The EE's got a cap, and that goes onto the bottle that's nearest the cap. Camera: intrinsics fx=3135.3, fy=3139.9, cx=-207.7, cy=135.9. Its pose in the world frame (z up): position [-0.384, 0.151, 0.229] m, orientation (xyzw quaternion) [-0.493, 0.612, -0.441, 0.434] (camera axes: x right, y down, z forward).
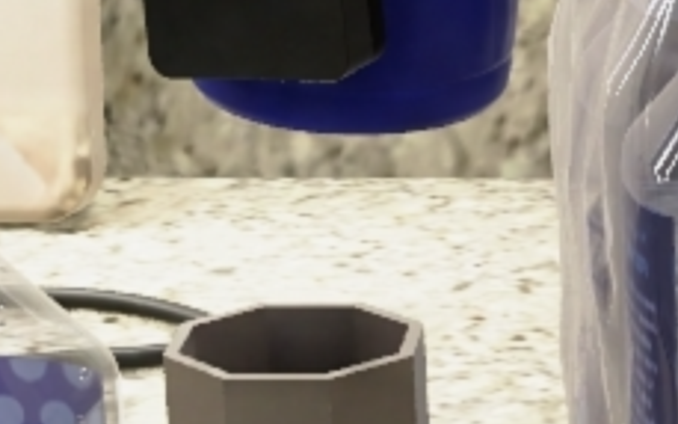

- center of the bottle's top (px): (293, 338)
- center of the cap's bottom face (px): (347, 86)
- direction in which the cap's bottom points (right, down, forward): [0.03, 0.94, 0.33]
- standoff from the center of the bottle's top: 25.1 mm
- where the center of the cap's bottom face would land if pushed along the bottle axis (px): (360, 329)

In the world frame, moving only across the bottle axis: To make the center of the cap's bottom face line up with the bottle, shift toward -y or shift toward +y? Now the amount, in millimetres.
7.1 mm +y

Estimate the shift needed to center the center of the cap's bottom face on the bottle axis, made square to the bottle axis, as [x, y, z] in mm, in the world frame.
[-0.1, 7.1, 0.0]

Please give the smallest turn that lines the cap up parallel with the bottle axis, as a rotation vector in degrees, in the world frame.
[-3, 6, 0]

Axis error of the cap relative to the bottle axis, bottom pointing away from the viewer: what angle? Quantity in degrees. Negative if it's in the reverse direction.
+5

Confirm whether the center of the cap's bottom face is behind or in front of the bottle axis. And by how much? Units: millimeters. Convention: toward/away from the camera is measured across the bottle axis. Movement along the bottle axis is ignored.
2.1 mm behind

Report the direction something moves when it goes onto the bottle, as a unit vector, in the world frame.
[0.00, 0.00, -1.00]

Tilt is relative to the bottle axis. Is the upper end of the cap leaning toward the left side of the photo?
No
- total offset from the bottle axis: 7.1 mm
